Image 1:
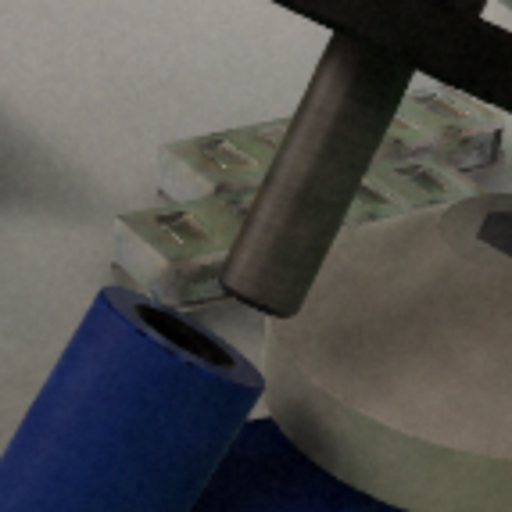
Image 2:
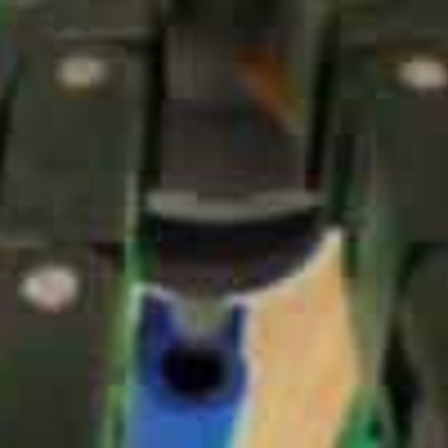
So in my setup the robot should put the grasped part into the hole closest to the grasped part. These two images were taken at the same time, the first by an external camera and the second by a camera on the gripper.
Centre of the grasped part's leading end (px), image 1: [253, 303]
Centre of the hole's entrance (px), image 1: [184, 337]
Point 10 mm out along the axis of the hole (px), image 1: [240, 240]
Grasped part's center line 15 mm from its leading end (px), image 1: [327, 150]
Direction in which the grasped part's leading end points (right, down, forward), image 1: [-0.42, 0.89, 0.18]
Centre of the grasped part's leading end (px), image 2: [198, 321]
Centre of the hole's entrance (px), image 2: [191, 369]
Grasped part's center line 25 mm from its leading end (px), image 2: [206, 204]
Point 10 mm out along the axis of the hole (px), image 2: [201, 327]
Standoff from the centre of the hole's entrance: 5.1 mm
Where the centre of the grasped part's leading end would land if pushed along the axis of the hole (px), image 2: [193, 343]
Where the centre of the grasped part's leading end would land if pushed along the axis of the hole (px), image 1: [225, 351]
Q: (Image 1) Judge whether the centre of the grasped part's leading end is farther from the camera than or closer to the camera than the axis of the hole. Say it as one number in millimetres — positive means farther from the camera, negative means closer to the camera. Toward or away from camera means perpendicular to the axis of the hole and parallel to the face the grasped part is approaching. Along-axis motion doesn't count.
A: +3.4
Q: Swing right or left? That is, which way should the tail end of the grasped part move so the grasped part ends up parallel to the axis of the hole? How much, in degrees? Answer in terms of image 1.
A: 5 degrees right
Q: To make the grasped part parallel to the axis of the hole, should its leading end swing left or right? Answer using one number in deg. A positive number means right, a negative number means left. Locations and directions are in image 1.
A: -5
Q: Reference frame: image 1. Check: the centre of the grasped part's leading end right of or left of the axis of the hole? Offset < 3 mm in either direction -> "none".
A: Right
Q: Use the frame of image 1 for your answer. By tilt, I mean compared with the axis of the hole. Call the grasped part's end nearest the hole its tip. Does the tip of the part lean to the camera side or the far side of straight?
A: It leans to the camera side, by 3°.
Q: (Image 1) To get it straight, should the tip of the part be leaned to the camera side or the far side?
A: Lean it 3° to the far side.
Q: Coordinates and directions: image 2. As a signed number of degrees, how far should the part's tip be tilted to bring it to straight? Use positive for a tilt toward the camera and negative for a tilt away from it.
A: +2°
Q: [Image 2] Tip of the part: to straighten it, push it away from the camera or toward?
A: Toward
